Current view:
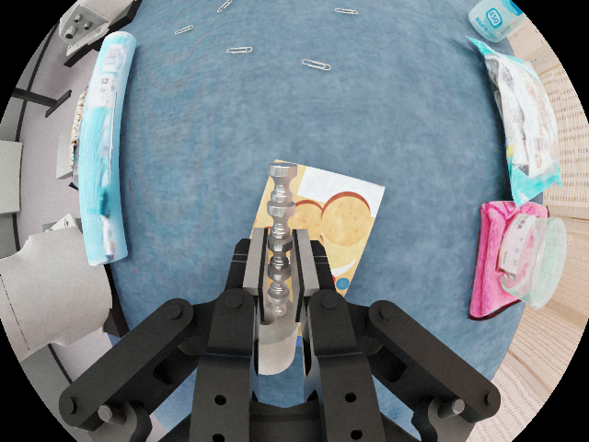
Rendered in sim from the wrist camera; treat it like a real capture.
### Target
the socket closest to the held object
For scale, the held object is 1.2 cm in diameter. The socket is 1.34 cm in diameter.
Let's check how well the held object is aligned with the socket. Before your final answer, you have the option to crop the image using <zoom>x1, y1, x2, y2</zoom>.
<zoom>220, 240, 330, 350</zoom>
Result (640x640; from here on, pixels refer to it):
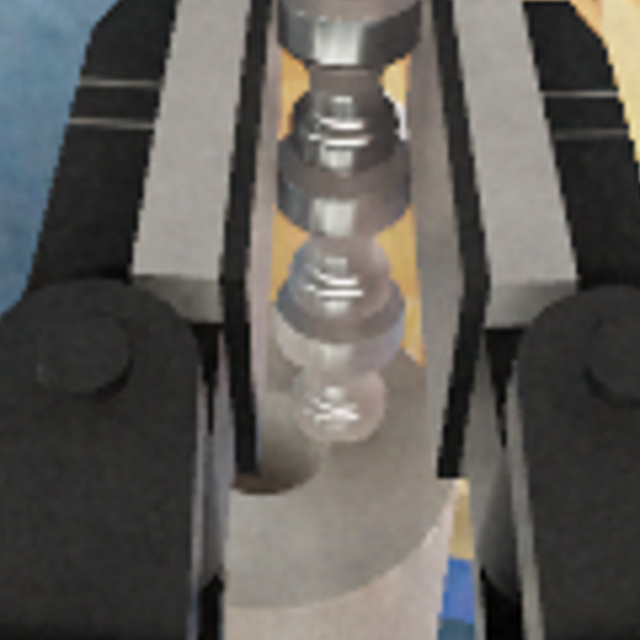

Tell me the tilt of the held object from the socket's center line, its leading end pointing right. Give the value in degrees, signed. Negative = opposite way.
0

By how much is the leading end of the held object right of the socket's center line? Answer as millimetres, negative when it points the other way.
7.7

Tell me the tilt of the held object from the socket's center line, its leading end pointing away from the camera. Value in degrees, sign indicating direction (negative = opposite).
-5

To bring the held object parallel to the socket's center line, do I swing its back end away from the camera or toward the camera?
toward
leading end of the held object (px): [338, 417]
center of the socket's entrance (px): [261, 441]
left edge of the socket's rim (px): [195, 441]
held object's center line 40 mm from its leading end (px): [345, 78]
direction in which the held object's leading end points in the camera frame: [-0.06, 0.92, 0.39]
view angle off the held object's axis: 42°
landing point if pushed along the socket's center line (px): [337, 439]
